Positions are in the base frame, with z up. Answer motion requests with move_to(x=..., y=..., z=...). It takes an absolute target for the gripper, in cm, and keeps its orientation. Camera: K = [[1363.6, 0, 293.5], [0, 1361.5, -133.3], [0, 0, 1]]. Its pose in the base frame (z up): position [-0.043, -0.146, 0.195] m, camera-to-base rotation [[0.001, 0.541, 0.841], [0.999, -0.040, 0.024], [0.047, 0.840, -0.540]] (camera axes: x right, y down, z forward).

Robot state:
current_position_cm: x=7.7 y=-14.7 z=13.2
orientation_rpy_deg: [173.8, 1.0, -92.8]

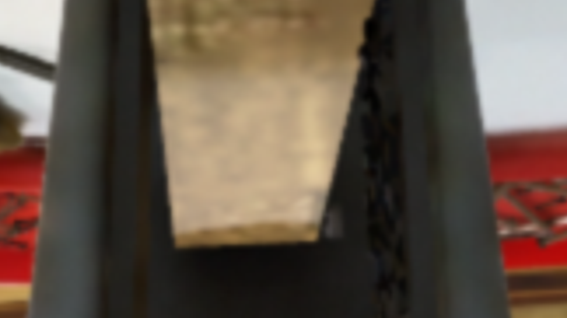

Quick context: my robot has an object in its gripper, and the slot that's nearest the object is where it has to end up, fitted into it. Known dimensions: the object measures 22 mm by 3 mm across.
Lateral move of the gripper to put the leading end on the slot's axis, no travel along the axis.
move_to(x=7.7, y=-14.5, z=13.0)
